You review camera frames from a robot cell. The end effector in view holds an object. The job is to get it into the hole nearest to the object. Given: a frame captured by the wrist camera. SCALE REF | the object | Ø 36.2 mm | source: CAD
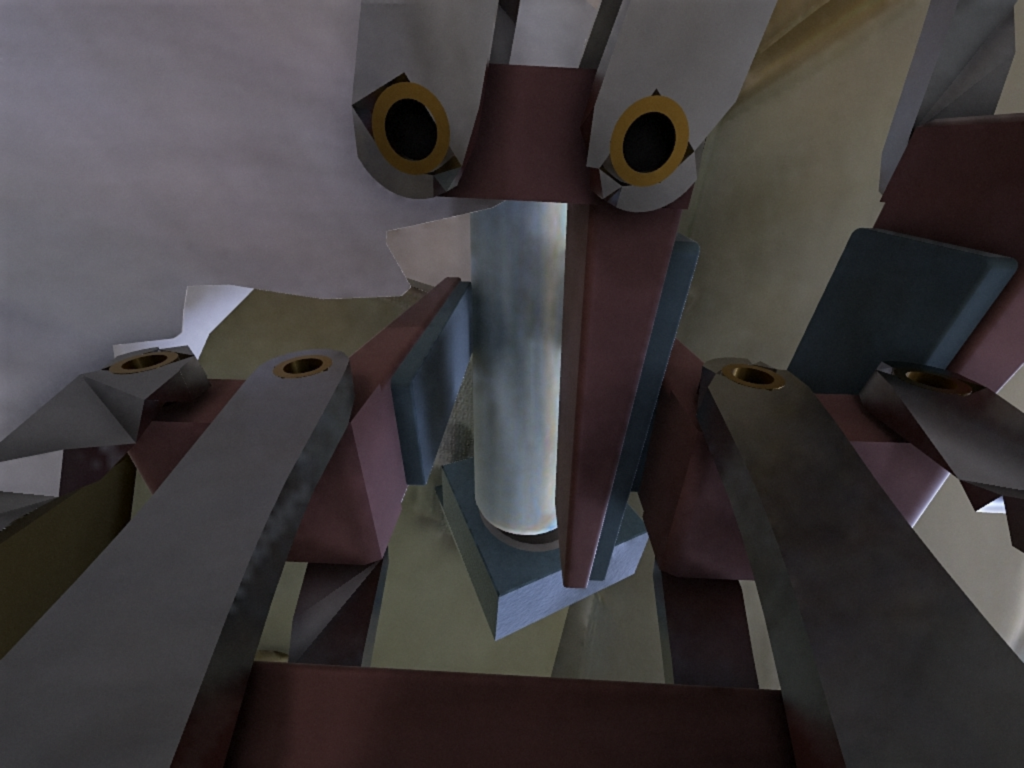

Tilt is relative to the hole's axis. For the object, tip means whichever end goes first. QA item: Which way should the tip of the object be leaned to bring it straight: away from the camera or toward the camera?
The tip should be leaned 9° away from the camera.
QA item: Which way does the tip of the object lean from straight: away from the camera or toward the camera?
The tip leans 9° toward the camera.
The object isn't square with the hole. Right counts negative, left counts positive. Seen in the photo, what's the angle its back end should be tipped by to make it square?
-5°
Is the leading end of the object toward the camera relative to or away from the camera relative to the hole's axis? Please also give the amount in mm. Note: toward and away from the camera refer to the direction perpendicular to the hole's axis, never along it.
10 mm toward
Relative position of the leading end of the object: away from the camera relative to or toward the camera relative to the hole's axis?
Toward
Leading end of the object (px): (525, 500)
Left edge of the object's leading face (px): (478, 496)
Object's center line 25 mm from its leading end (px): (526, 440)
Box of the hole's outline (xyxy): [485, 469, 578, 544]
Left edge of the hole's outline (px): (486, 495)
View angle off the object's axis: 50°
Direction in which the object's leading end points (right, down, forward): [0.01, 0.92, 0.39]
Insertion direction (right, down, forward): [-0.06, 0.84, 0.54]
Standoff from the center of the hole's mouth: 12 mm
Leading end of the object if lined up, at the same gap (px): (535, 481)
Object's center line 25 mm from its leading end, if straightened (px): (532, 448)
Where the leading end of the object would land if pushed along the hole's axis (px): (523, 522)
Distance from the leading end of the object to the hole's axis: 10 mm
